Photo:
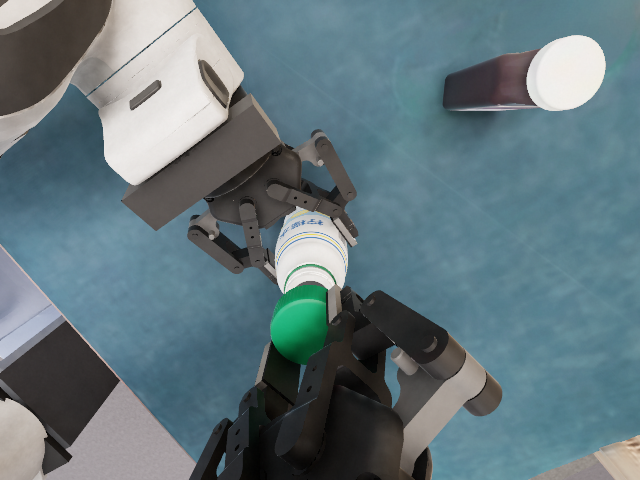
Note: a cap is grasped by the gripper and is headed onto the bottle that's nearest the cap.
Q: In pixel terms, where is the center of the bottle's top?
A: (310, 298)
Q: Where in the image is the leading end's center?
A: (310, 317)
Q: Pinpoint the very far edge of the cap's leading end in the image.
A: (309, 349)
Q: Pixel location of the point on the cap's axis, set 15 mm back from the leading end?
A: (308, 331)
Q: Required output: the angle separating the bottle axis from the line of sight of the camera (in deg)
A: 26°
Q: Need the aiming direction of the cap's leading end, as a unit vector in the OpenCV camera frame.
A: [0.03, -0.30, 0.95]
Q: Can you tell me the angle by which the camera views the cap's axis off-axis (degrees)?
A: 29°
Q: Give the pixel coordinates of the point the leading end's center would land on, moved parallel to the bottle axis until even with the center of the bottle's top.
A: (310, 289)
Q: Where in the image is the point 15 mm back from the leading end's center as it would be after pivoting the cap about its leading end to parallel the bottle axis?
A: (309, 331)
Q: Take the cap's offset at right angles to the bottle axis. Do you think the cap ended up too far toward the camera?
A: Yes
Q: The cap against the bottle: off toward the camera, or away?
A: toward the camera
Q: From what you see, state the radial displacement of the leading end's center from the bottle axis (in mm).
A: 7 mm
